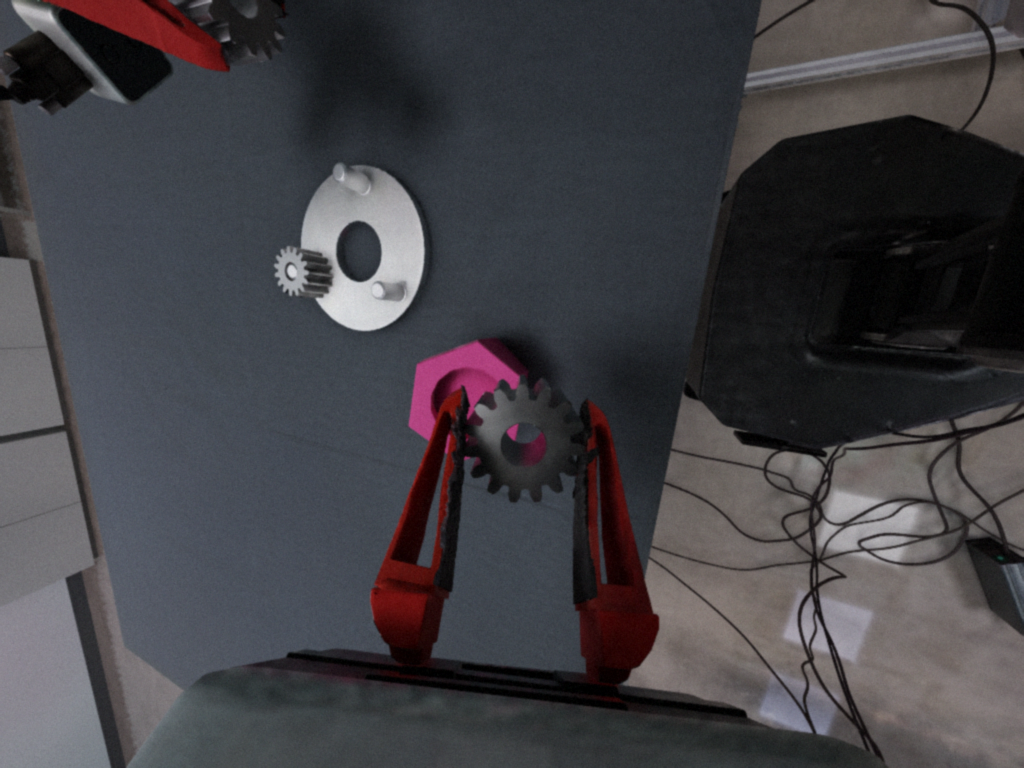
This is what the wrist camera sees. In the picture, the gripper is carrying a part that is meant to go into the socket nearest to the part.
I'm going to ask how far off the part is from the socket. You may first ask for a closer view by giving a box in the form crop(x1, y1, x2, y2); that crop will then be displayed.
crop(350, 250, 600, 500)
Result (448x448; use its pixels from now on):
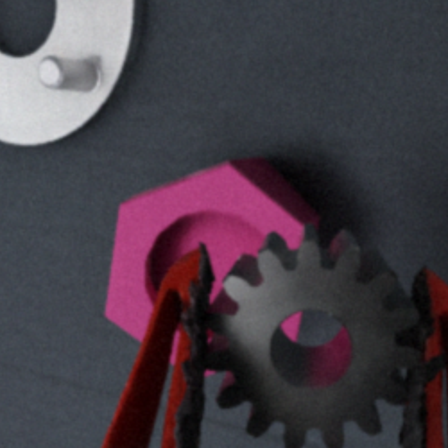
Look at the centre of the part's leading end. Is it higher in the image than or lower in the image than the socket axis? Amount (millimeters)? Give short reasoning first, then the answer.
Leading end at (311, 314), socket at (211, 275)
Gap along the axis ≈ 77.0 mm
Pushed straight in, it lands at (278, 251)
Its miss has a component of 22.3 px toward the top of the picture
Scale that way ≈ 2.74 px/mm
Offset = 22.3 / 2.74 = 8.1 mm
So: higher, 8.1 mm
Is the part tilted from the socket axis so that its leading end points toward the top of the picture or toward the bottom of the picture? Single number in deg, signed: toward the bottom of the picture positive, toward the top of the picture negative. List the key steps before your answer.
Leading end at (311, 314)
20 mm back along its center line: (311, 341)
If it were straight, that would be at (326, 344)
The difference has a component of 3.2 px toward the top of the picture
At about 4.84 px/mm, that's 3.2 / 4.84 = 0.7 mm
Its rear end leans asin(0.7 / 20) = 2° that way, so its leading end points toward the bottom of the picture
So: 2
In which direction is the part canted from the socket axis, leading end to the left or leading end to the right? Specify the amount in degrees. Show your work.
Leading end at (311, 314)
20 mm back along its center line: (311, 341)
If it were straight, that would be at (326, 344)
The difference has a component of 15.3 px to the left
At about 5.0 px/mm, that's 15.3 / 5.0 = 3.1 mm
Its rear end leans asin(3.1 / 20) = 9° that way, so its leading end points to the right
So: right, 9°
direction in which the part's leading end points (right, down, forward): [0.03, -0.14, 0.99]
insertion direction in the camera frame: [-0.12, -0.17, 0.98]
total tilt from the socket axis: 9°
